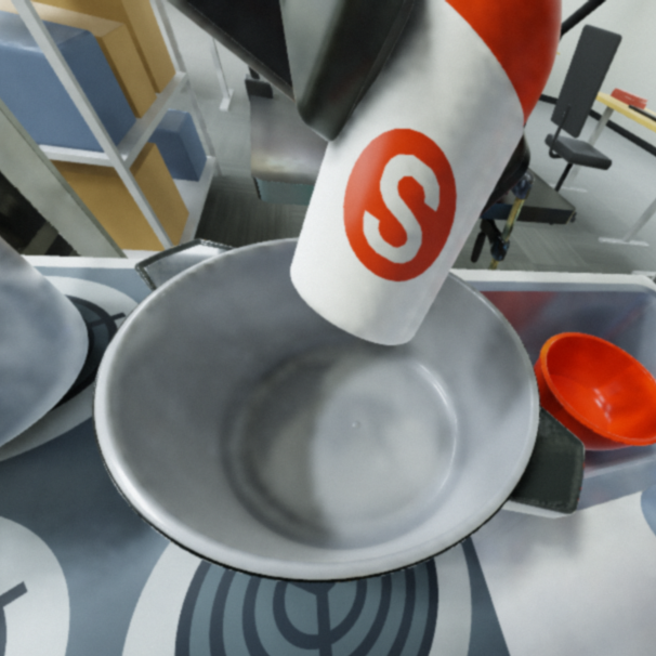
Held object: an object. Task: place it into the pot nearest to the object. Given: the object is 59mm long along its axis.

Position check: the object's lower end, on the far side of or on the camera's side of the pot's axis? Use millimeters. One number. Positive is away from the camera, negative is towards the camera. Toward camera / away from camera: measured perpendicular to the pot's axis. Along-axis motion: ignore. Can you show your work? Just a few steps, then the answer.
Bottom at (356, 307), pot at (355, 345)
Gap along the axis ≈ 12.6 mm
Pushed straight in, it lands at (356, 341)
Its miss has a component of 3.7 px away from the camera
Scale that way ≈ 2.34 px/mm
Offset = 3.7 / 2.34 = 1.6 mm
Answer: 1.6
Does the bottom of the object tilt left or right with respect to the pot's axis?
left
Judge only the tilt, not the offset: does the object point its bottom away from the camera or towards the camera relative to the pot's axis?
towards
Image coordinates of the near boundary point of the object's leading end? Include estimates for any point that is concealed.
(363, 342)
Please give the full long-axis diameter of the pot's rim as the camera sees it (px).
423
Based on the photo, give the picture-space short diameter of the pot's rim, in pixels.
322
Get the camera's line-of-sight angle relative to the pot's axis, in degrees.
44
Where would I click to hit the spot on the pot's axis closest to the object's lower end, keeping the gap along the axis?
(355, 311)
